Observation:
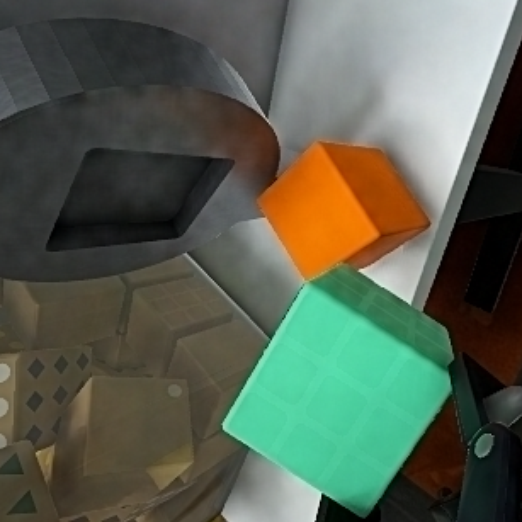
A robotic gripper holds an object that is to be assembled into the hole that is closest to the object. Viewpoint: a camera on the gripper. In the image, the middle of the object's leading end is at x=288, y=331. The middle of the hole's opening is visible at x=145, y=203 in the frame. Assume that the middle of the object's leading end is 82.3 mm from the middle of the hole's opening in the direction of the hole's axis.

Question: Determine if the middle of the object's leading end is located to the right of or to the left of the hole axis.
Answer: right

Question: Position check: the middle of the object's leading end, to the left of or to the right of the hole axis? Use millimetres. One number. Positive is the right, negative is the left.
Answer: +24.9

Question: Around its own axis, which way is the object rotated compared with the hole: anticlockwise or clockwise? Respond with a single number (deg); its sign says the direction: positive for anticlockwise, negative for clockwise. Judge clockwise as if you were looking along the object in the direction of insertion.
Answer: -20

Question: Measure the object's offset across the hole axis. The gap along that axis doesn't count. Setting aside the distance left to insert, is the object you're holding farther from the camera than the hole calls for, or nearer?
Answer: Nearer

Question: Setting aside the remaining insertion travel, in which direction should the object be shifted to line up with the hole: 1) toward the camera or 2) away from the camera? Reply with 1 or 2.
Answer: 2

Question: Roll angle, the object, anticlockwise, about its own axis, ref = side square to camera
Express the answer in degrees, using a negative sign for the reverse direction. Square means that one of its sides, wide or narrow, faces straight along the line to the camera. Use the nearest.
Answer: +24

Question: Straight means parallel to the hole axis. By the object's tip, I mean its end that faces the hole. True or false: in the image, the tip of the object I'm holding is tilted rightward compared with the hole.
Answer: False

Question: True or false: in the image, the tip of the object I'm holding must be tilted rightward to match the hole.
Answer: True
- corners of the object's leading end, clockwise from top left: x=305, y=278, x=340, y=260, x=277, y=366, x=217, y=428
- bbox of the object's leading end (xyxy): [217, 260, 340, 428]
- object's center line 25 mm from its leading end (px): x=343, y=365
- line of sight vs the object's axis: 82°
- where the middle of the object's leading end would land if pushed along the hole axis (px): x=195, y=165
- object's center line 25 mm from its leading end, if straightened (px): x=320, y=388
